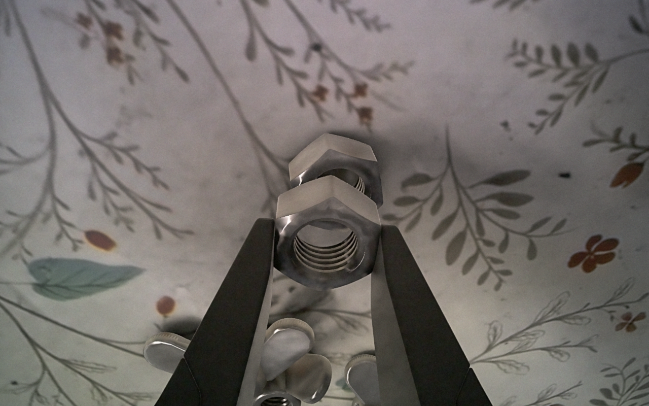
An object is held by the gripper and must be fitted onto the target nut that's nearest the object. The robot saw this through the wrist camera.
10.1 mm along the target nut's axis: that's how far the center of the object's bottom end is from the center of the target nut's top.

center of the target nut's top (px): (338, 195)
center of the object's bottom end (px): (324, 220)
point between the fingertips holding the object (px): (320, 231)
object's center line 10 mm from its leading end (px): (325, 245)
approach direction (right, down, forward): [-0.11, -0.54, 0.84]
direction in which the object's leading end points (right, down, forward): [-0.03, -0.53, 0.85]
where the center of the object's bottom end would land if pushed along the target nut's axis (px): (320, 197)
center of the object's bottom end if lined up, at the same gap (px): (344, 217)
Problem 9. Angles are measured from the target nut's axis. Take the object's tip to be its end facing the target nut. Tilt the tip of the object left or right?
Left
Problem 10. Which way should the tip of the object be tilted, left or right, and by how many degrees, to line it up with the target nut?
Left, 4 degrees
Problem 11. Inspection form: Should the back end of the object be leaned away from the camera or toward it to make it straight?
The back end should be leaned 2° away from the camera.
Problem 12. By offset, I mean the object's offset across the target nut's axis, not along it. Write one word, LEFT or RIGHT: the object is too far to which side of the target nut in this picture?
LEFT
